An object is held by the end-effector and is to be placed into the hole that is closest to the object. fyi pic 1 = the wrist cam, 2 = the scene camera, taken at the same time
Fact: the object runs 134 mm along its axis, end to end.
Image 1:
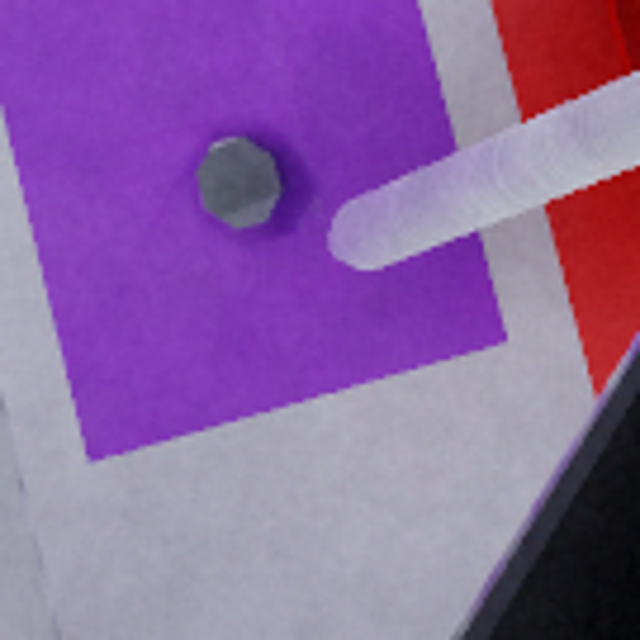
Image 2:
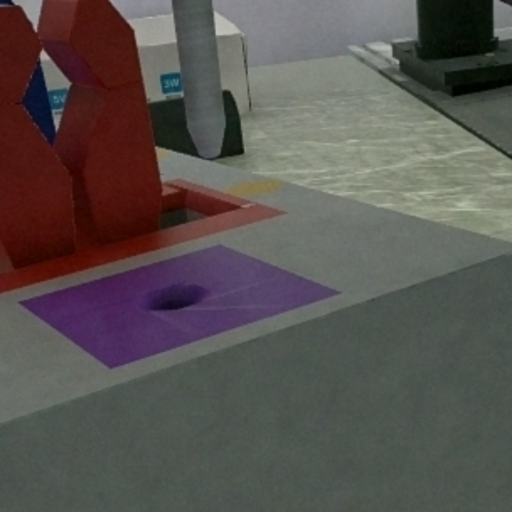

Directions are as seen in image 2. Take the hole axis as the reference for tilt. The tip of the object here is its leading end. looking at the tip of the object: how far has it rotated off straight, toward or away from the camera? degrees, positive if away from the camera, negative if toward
+3°
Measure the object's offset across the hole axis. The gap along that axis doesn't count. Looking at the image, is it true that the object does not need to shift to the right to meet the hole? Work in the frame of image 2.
Yes
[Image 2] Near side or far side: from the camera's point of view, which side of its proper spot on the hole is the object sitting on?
Far side
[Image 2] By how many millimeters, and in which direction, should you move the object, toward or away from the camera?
1 mm toward the camera
